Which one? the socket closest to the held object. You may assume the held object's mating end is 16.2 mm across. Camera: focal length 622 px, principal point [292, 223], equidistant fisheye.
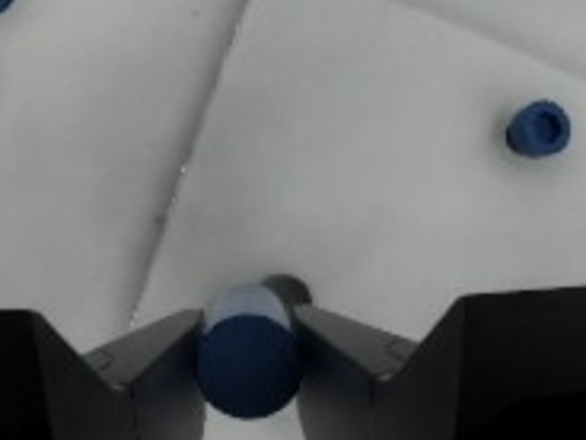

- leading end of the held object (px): [249, 318]
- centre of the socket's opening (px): [281, 311]
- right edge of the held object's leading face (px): [285, 318]
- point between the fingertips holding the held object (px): [242, 336]
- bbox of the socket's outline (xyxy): [245, 274, 317, 346]
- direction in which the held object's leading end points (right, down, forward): [-0.07, 0.01, 1.00]
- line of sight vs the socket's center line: 6°
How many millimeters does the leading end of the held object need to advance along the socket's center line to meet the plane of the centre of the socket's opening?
Hard to tell from nearly end-on: about 0 to 12 mm. A side view would help.
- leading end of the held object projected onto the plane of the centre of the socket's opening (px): [249, 317]
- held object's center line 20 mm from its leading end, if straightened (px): [248, 330]
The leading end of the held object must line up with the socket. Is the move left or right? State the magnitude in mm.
7 mm right
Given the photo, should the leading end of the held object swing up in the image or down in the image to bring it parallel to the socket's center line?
down
